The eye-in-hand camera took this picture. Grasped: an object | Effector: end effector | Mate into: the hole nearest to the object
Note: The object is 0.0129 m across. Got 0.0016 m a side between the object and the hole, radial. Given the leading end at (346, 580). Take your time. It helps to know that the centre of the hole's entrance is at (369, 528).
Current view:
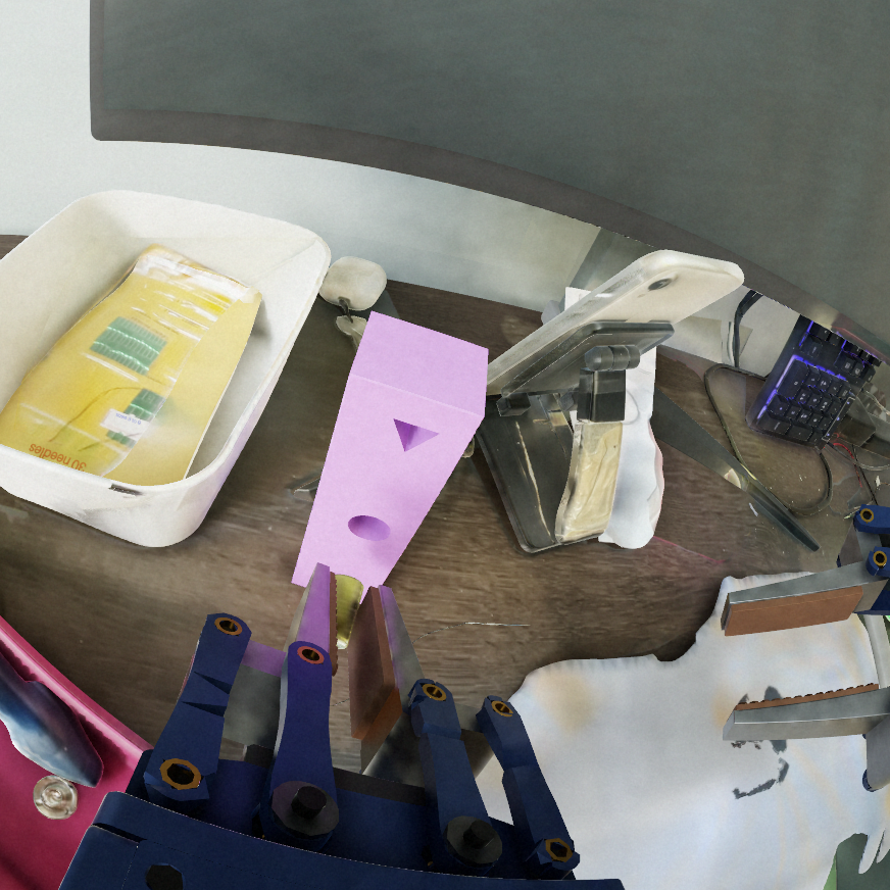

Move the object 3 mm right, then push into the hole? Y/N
No. Tilt the object's rear end 7° towards the camera, pivoting on its leading end. Then make that move, and slide it straight in.
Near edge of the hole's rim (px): (372, 516)
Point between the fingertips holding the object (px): (342, 607)
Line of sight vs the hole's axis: 58°
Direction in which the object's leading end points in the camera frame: [0.28, -0.79, 0.55]
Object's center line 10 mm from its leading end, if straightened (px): (339, 606)
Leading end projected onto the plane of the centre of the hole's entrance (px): (361, 526)
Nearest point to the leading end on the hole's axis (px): (354, 583)
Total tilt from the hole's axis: 7°
